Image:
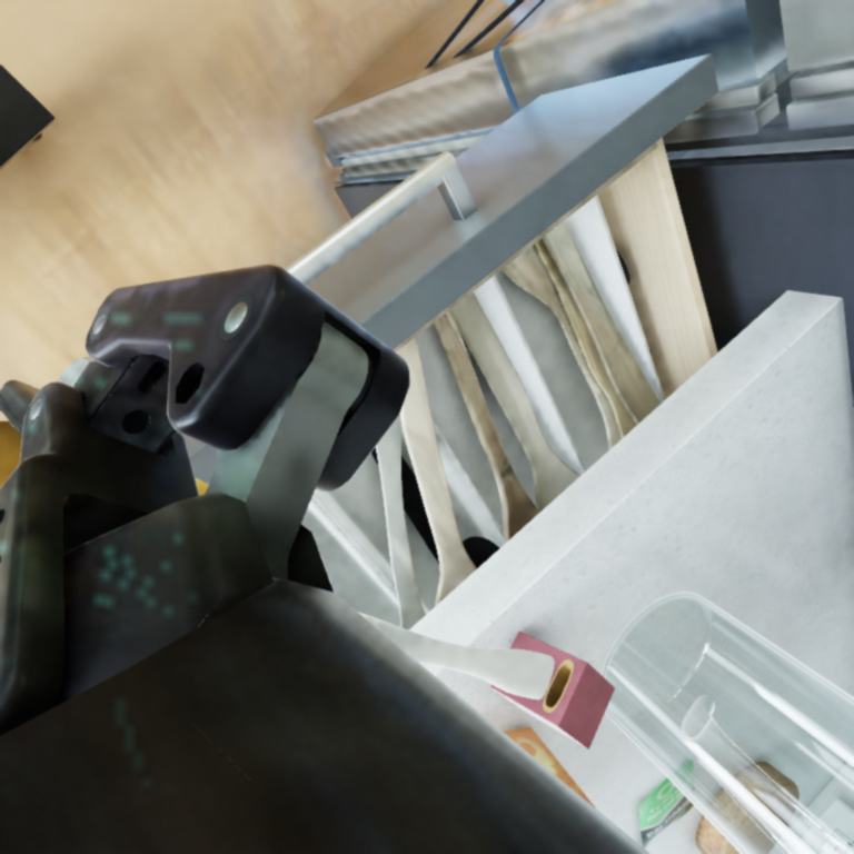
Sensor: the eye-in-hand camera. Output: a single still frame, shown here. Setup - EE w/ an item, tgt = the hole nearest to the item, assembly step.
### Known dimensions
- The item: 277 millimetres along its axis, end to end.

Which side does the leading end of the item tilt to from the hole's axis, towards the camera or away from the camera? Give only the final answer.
away
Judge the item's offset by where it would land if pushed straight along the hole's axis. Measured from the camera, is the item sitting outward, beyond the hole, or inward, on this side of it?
Inward
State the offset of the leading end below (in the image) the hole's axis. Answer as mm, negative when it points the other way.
0.7
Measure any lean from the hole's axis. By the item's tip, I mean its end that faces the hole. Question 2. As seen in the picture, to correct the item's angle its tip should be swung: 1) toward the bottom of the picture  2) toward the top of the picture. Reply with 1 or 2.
1
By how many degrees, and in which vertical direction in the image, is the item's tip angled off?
13.5° up
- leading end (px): (547, 678)
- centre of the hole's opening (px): (558, 685)
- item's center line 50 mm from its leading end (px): (491, 666)
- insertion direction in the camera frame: [0.57, 0.61, 0.55]
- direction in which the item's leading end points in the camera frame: [0.65, 0.39, 0.65]
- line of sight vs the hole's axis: 31.7 degrees
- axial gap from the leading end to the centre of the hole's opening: 18.1 mm
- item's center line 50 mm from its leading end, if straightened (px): (498, 638)
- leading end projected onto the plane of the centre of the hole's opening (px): (562, 690)
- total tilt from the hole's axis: 14.6 degrees
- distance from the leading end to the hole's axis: 3.7 mm
